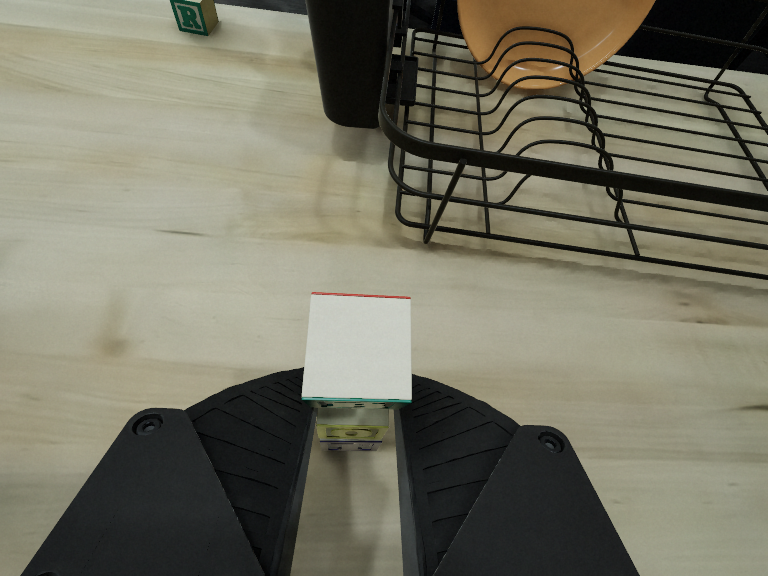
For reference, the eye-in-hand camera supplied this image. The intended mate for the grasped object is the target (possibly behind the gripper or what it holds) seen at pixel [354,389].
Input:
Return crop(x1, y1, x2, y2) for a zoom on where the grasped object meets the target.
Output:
crop(260, 280, 450, 470)
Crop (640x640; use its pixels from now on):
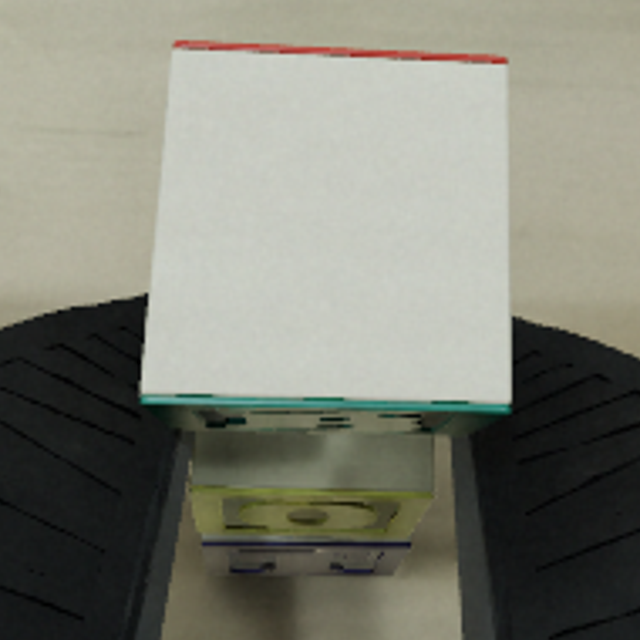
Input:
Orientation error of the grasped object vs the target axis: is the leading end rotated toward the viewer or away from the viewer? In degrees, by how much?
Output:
away, 10°
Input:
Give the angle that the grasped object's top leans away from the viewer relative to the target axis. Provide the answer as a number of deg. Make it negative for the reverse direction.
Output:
-10
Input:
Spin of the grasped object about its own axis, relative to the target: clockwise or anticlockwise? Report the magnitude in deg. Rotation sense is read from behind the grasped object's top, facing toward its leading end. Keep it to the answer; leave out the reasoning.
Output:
0°
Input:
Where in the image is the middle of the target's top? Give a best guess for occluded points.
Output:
[317, 369]
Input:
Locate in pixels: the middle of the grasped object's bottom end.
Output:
[325, 281]
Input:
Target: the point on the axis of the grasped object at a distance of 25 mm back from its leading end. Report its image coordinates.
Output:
[333, 229]
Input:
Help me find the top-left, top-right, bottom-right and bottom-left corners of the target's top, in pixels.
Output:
[209, 249], [434, 259], [435, 500], [187, 493]
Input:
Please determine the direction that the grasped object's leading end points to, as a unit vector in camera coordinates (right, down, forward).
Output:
[-0.09, 0.36, 0.93]
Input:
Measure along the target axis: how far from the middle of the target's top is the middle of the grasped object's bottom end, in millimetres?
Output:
32.5 mm
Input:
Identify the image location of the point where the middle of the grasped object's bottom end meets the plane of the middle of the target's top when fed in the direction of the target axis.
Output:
[312, 368]
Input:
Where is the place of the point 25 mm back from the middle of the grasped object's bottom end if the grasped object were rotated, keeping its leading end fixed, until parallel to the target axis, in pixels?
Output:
[340, 183]
